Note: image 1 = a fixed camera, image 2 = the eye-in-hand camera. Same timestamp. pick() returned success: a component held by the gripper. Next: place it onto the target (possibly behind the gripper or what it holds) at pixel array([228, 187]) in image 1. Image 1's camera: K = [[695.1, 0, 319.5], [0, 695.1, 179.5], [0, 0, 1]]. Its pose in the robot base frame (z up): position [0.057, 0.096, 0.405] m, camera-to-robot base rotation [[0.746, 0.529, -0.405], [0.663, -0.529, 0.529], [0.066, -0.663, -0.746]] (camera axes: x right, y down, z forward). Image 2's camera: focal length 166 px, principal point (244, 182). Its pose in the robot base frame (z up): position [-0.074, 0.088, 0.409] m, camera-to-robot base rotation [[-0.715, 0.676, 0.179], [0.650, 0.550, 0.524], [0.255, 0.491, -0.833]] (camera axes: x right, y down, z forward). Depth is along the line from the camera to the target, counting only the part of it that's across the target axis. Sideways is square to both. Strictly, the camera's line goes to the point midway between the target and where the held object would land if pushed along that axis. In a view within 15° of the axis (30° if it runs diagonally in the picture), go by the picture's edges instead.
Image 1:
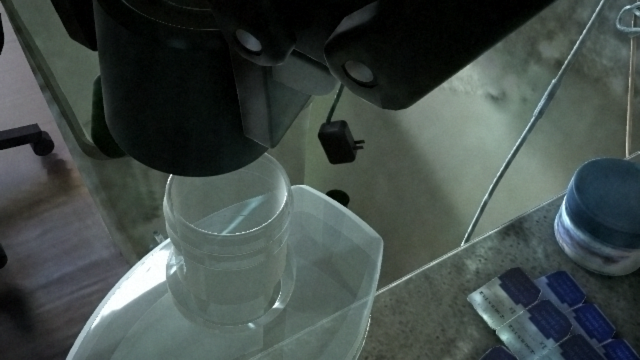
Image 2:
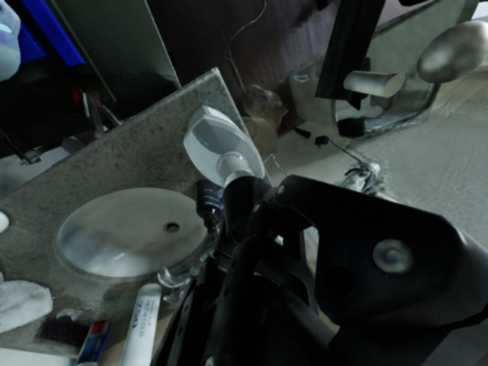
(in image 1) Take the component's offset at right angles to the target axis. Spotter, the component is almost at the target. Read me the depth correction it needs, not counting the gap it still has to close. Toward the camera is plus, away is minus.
-1.8 mm
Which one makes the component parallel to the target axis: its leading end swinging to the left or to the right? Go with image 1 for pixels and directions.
right
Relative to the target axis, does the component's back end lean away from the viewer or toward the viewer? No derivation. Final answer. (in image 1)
toward
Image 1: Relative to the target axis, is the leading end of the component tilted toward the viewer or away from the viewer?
away
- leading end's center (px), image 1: (195, 109)
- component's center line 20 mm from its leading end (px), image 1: (197, 47)
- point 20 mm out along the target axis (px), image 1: (226, 136)
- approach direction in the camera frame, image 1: [-0.07, 0.66, 0.75]
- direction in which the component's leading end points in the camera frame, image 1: [-0.16, 0.60, 0.79]
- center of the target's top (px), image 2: (239, 184)
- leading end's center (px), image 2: (245, 194)
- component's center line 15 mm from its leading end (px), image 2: (248, 206)
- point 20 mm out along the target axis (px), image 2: (244, 194)
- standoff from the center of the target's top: 31.3 mm
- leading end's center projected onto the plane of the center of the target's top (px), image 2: (237, 178)
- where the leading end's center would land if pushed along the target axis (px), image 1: (203, 194)
